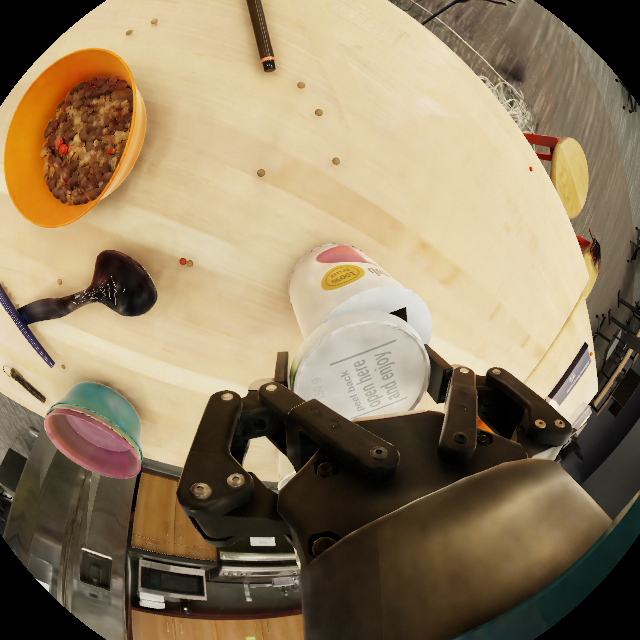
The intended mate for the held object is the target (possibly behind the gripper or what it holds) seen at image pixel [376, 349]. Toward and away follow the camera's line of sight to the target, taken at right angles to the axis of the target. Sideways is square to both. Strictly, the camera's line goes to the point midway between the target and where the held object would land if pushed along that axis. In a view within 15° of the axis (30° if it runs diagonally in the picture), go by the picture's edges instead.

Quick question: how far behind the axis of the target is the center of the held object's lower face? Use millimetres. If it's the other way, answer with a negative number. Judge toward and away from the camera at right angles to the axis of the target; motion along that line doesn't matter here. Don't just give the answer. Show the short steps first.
Leading end at (361, 379), target at (376, 349)
Gap along the axis ≈ 9.6 mm
Pushed straight on, it lands at (355, 368)
Its miss has a component of 5.8 px away from the viewer
Scale that way ≈ 1.22 px/mm
Offset = 5.8 / 1.22 = 4.8 mm
Answer: 4.8

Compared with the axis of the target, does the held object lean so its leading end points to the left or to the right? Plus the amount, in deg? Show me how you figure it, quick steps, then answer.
Leading end at (361, 379)
10 mm back along its center line: (366, 388)
If it were straight, that would be at (367, 391)
The difference has a component of 0.1 px to the left
At about 1.91 px/mm, that's 0.1 / 1.91 = 0.1 mm
Its tail end leans asin(0.1 / 10) = 1° that way, so its leading end points to the right
Answer: 1° right

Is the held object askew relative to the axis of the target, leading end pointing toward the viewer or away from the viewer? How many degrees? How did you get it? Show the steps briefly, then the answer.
If it were straight, the held object would be seen about 49° from end-on
It's seen about 34° from end-on
Its tail end leans 49 - 34 = 15° toward the viewer, so its leading end points away from the viewer
Answer: 15° away
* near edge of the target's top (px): (349, 298)
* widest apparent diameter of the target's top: 133 px
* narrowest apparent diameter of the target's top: 96 px
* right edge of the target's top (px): (431, 314)
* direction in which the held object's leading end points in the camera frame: [-0.10, -0.32, 0.94]
